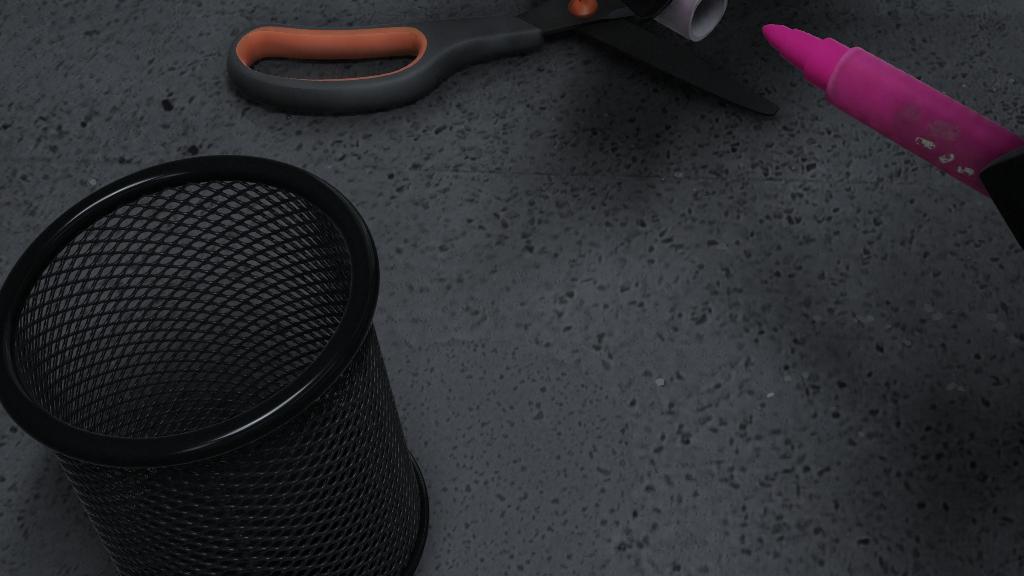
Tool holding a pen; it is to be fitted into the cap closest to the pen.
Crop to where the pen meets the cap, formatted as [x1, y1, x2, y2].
[640, 0, 860, 220]
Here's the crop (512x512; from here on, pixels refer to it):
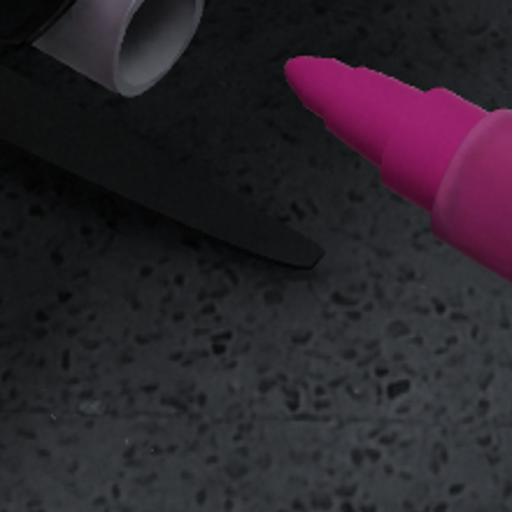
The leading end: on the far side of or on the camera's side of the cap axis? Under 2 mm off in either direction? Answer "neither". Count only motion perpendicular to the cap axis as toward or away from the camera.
Camera's side
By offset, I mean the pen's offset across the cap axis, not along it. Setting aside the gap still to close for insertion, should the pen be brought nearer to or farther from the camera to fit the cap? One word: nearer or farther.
farther
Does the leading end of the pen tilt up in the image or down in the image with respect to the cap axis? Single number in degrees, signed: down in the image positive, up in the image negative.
-1
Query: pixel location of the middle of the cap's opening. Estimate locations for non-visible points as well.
[157, 32]
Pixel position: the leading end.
[287, 65]
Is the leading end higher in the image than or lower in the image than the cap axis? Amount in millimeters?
Higher, 3.7 mm
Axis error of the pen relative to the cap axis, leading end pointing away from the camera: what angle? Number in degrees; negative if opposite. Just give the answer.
-1
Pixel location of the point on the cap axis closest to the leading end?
[284, 103]
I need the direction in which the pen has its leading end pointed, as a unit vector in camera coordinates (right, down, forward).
[-0.70, -0.52, 0.50]
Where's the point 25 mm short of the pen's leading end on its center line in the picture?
[476, 173]
